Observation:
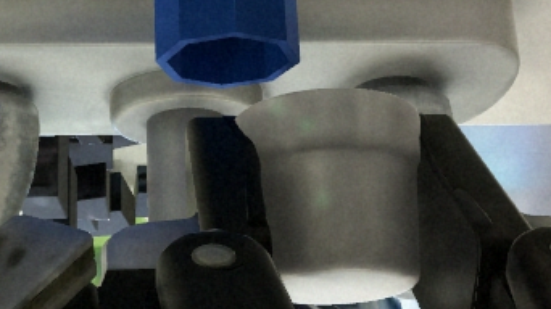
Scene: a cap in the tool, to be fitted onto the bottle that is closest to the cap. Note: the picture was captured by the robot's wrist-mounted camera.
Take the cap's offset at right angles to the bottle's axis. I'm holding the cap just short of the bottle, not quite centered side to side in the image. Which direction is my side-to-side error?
Rightward.
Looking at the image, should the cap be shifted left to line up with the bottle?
Yes
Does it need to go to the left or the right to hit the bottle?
left
